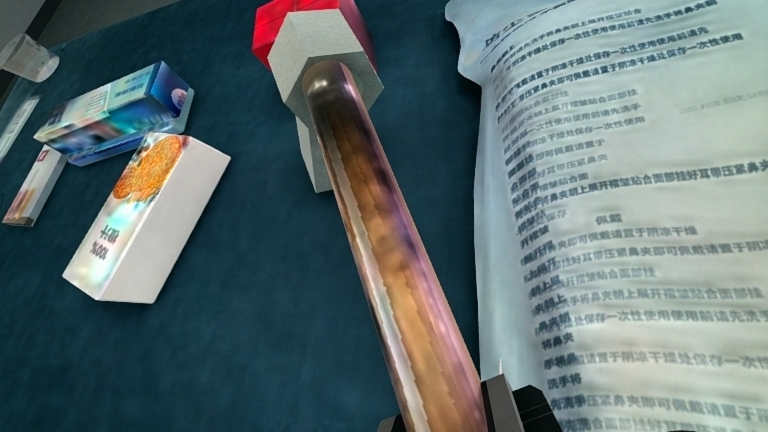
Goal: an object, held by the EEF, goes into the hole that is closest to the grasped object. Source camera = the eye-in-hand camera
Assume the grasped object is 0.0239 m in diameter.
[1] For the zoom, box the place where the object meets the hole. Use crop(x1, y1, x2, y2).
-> crop(220, 0, 470, 250)
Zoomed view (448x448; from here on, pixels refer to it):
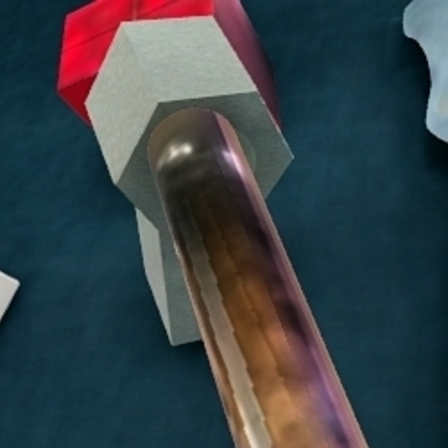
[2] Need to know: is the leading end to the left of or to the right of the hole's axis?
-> Left
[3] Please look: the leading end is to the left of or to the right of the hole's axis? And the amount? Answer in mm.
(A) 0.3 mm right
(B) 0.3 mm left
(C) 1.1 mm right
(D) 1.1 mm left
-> D
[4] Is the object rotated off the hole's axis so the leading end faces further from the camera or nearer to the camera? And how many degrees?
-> 0 degrees
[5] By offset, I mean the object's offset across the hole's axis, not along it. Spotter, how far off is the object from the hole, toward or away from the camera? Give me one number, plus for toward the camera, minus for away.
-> +11.5 mm
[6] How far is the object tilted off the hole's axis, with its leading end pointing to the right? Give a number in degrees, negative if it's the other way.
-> 4
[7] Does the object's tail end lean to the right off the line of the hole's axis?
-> No
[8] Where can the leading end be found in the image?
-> (191, 145)
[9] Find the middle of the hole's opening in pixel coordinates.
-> (208, 170)
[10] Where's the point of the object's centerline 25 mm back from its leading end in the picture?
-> (214, 209)
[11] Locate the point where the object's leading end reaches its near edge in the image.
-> (173, 109)
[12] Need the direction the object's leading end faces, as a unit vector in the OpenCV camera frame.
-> [-0.30, -0.81, 0.51]
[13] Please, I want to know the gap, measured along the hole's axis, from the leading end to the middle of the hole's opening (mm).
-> 2.1 mm
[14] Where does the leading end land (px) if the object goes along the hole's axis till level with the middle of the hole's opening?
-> (189, 141)
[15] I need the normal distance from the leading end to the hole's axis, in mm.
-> 11.5 mm
